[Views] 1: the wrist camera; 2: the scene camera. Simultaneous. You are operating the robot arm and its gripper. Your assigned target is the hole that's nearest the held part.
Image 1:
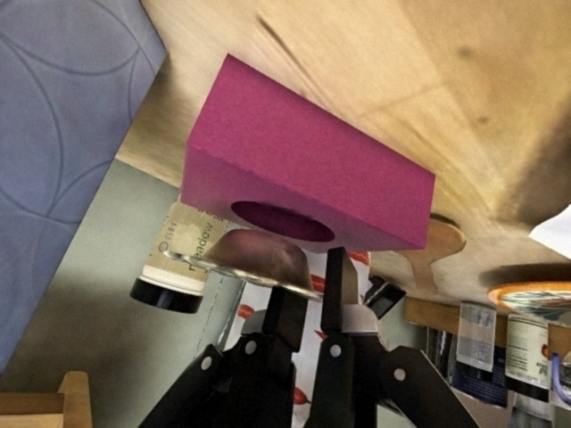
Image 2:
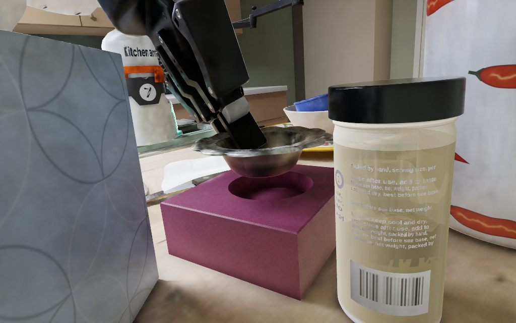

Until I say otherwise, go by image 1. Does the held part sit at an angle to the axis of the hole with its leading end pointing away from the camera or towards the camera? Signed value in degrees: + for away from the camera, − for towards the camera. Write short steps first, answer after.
If it were straight, the held part would be seen about 80° from end-on
It's seen about 80° from end-on
Its tail end leans 80 - 80 = 0°
Final answer: 0
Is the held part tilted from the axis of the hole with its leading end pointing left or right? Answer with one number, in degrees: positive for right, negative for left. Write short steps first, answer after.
Leading end at (268, 239)
20 mm back along its center line: (256, 275)
If it were straight, that would be at (256, 275)
The difference has a component of 0.4 px right
At about 1.9 px/mm, that's 0.4 / 1.9 = 0.2 mm
Its tail end leans asin(0.2 / 20) = 1° that way, so its leading end points left
Final answer: -1
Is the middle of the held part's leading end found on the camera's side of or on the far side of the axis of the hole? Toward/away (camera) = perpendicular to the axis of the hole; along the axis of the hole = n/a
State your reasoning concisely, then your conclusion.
Image 1: leading end at (268, 239), hole at (282, 223)
Image 2: leading end at (263, 170), hole at (270, 183)
Let g be the gap along the axis, d the offset away from image 1's camera, and s the offset to the right in image 1
s ≈ -4.8 mm
In image 1 it looks 10.5 mm out along the axis: 0.97 g + 0.24 d = 10.5
In image 2 it looks -3.8 mm across the axis (right is positive): 0.97 d + 0.23 s = -3.8
Solving: g = 11.5 mm, d = -2.8 mm
Final answer: camera's side
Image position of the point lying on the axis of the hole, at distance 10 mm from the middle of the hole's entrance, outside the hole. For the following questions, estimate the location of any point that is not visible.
(276, 240)
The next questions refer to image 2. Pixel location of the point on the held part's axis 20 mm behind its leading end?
(261, 142)
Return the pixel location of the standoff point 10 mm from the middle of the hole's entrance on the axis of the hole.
(269, 170)
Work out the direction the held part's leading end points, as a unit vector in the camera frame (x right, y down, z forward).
[0.08, 0.96, 0.25]
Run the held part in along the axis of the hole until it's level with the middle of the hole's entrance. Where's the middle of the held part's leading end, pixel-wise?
(265, 185)
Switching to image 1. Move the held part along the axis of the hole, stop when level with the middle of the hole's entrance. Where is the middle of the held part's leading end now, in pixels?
(274, 220)
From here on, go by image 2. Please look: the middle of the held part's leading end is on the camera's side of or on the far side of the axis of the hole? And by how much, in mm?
camera's side, 4.0 mm
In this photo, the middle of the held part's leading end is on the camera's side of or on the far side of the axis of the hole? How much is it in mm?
camera's side, 4.0 mm
